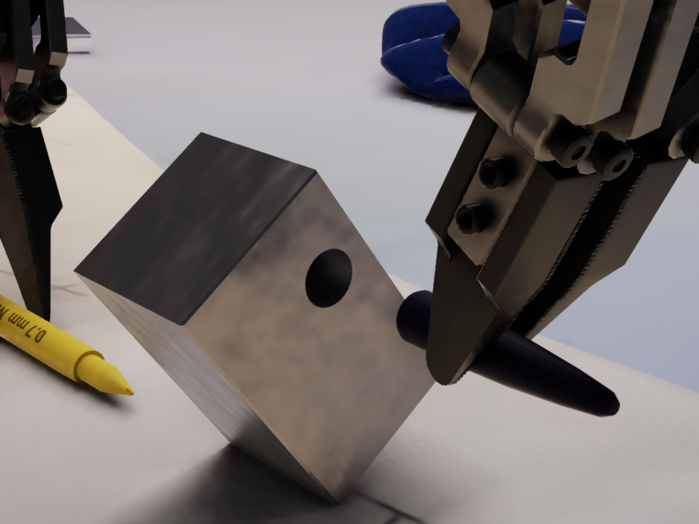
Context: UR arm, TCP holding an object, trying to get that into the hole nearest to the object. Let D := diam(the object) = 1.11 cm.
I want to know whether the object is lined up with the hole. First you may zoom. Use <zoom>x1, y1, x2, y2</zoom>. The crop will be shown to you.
<zoom>160, 40, 570, 450</zoom>
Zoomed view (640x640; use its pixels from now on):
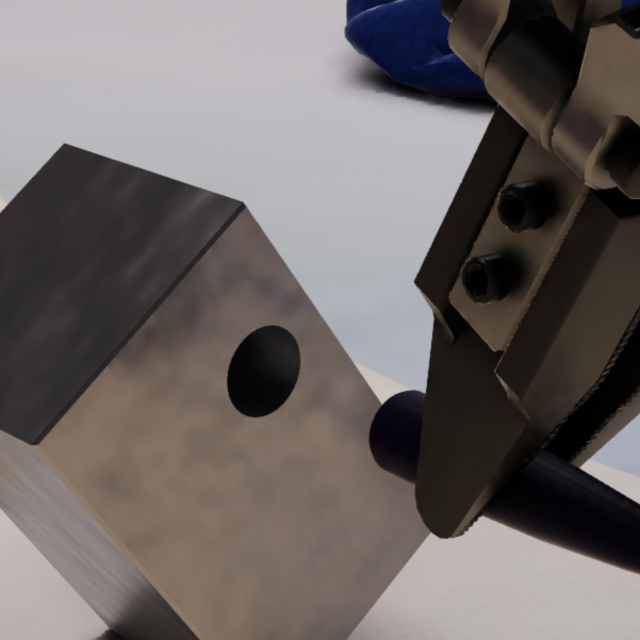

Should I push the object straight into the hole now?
Yes. It's lined up and straight, so push it straight in.
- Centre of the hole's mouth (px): [264, 371]
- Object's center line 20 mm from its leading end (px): [507, 480]
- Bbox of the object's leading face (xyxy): [365, 387, 430, 469]
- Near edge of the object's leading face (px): [370, 417]
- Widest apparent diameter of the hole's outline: 95 px
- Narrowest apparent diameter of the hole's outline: 69 px
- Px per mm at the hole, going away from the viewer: 5.3
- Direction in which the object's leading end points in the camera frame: [-0.63, -0.28, 0.73]
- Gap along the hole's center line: 27.1 mm
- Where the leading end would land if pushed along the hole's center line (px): [263, 372]
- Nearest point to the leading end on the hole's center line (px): [399, 427]
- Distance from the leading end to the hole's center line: 0.2 mm
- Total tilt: 2°
